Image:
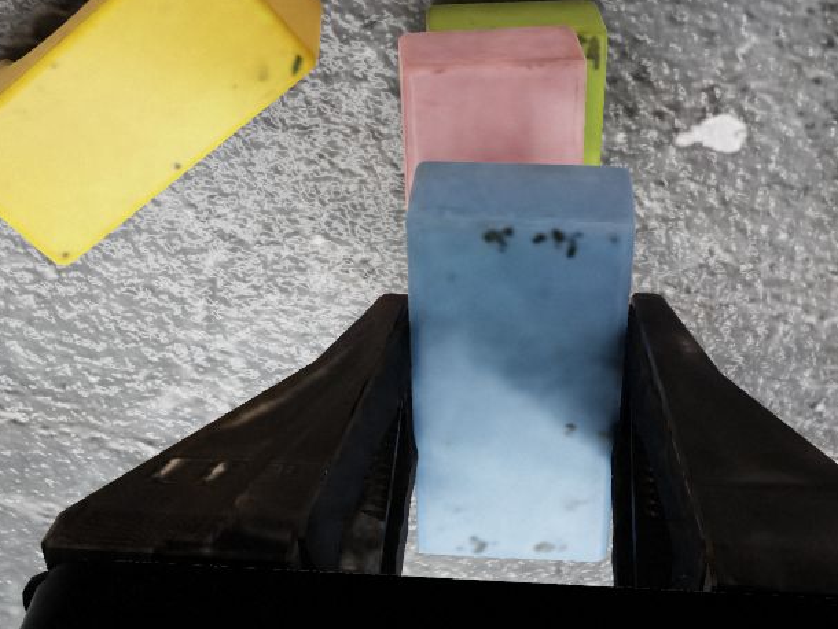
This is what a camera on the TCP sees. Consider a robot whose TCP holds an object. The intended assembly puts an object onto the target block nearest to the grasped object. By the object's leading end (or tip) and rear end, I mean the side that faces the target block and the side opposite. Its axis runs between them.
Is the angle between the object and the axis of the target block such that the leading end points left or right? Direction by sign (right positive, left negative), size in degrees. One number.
9
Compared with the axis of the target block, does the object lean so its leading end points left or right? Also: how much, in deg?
Right, 9 degrees
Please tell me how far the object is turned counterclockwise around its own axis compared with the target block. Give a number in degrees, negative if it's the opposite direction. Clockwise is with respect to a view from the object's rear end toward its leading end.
-1
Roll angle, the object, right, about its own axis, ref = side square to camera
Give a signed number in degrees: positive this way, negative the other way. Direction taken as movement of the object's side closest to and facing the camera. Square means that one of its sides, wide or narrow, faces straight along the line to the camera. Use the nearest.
-1
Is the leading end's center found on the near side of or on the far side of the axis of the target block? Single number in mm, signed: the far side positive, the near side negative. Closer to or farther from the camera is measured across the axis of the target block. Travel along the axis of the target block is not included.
-0.1
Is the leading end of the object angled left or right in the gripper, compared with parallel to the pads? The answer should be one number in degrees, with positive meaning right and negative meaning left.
0
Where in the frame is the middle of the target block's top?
(495, 230)
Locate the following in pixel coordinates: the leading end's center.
(518, 341)
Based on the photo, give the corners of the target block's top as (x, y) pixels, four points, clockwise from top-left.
(399, 66), (589, 57), (577, 369), (415, 379)
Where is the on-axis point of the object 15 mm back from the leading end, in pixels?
(514, 407)
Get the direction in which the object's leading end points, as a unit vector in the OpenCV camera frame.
[0.08, -0.58, 0.81]
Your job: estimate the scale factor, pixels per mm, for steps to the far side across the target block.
5.1
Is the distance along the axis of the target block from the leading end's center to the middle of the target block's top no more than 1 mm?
No
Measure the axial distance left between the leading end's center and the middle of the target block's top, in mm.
32.6 mm
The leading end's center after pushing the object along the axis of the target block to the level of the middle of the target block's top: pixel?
(496, 229)
